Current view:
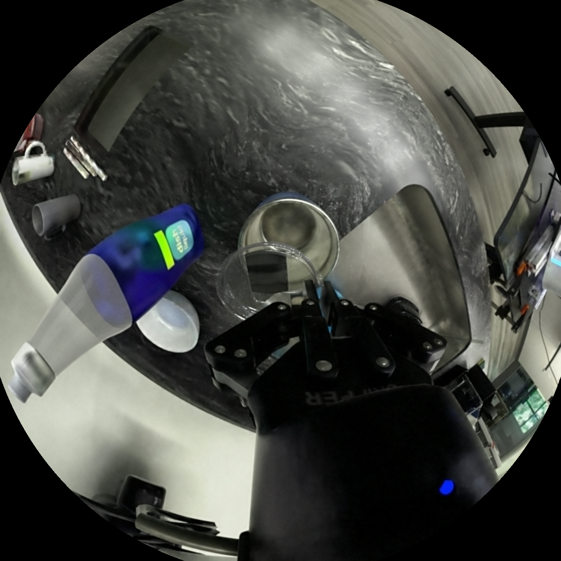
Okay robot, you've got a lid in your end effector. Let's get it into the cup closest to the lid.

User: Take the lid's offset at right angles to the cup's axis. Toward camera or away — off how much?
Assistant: 27 mm away from the camera.
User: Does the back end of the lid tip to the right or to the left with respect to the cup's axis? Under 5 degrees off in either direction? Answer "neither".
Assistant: neither
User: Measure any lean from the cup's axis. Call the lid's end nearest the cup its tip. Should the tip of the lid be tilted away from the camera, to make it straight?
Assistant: Yes
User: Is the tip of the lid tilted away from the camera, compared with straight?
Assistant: No
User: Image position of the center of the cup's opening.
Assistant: (289, 250)
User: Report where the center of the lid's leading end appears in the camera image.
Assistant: (270, 281)
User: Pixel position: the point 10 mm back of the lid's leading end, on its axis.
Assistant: (269, 288)
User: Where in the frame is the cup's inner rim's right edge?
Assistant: (336, 253)
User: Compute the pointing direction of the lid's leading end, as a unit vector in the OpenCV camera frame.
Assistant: [0.03, -0.62, 0.79]
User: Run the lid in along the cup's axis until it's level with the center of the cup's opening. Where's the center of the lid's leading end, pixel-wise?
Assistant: (270, 277)
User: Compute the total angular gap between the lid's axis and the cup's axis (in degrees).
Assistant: 10
